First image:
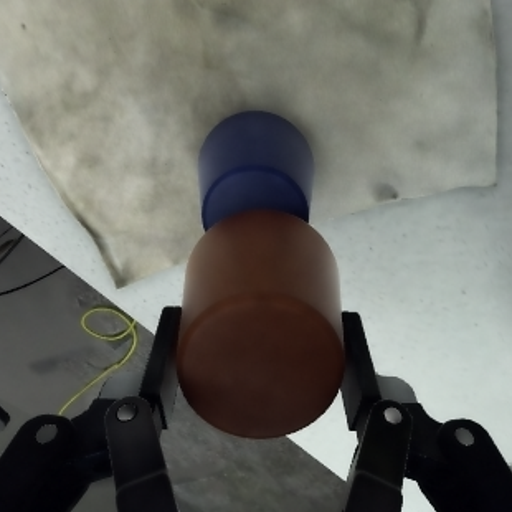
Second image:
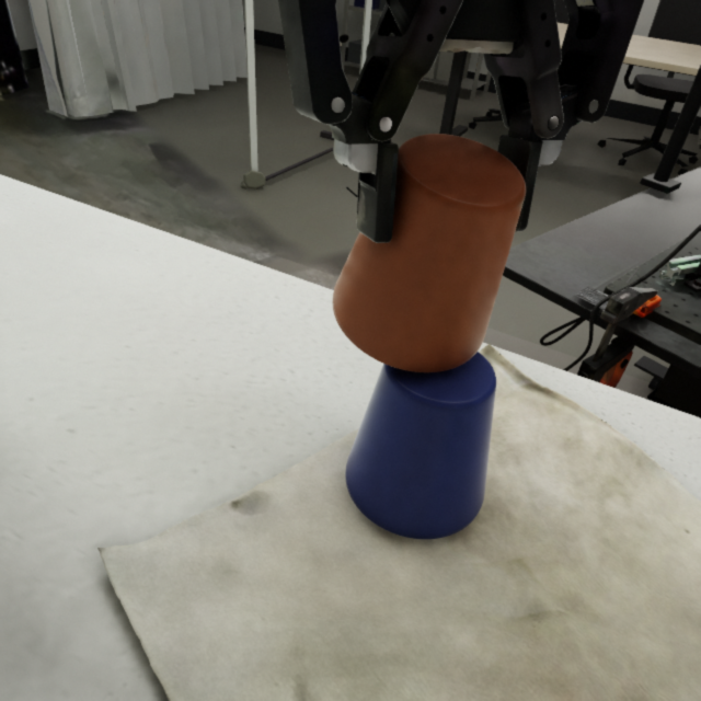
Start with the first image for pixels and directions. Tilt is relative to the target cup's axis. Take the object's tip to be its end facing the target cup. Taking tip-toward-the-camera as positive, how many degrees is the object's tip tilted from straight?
-12 degrees

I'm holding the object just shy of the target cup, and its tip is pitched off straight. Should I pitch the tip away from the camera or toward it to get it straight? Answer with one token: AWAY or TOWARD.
TOWARD

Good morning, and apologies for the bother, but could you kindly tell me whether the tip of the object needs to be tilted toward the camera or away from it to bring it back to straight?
Toward

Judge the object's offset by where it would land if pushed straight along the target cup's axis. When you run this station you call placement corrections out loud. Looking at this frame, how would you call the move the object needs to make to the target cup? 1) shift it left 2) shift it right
1

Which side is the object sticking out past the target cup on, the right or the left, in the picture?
right

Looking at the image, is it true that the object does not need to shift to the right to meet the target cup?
Yes

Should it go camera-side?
Yes.
